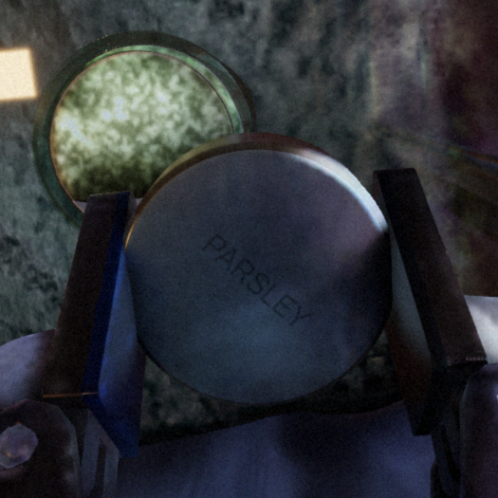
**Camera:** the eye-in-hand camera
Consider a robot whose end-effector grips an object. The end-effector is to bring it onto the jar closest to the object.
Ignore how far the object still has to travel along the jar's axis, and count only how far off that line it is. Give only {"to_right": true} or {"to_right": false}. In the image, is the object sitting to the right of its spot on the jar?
{"to_right": true}
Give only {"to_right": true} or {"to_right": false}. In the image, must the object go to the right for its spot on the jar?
{"to_right": false}
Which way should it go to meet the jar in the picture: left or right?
Left
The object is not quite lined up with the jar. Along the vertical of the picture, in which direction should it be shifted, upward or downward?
Upward
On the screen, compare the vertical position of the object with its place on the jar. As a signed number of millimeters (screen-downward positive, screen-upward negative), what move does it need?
-18.5 mm
